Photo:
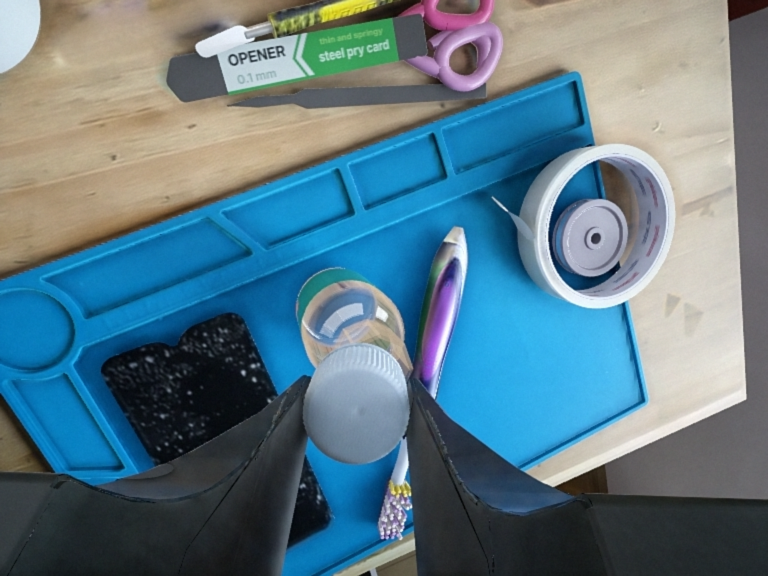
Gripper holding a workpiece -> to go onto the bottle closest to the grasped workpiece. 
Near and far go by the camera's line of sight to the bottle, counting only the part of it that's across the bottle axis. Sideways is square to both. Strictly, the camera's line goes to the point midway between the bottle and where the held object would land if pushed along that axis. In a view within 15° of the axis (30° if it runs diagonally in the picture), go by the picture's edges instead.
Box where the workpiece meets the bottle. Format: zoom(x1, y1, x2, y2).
zoom(250, 270, 470, 490)
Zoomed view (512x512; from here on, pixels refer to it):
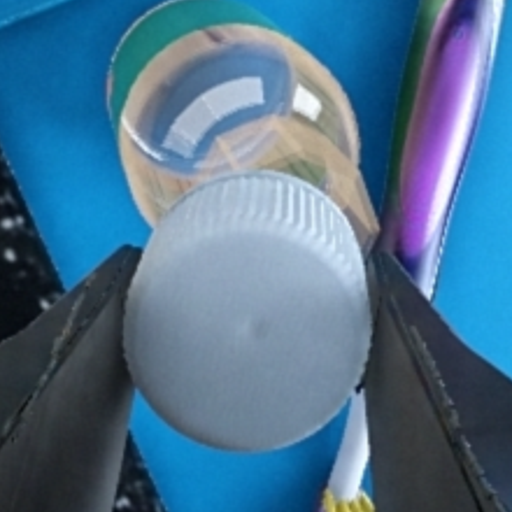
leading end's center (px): [253, 275]
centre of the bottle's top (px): [296, 233]
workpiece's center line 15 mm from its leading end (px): [249, 314]
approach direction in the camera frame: [-0.26, -0.20, 0.95]
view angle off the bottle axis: 26 degrees
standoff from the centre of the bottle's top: 5.8 mm
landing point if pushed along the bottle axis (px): [245, 259]
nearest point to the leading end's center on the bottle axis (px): [306, 248]
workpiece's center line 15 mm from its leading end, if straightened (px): [276, 322]
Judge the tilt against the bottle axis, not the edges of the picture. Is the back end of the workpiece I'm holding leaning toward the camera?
Yes.
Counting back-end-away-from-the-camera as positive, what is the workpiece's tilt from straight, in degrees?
-11 degrees
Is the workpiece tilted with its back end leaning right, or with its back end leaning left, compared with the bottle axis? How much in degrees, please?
left, 10 degrees
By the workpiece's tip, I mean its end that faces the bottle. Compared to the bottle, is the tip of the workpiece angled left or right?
Right.
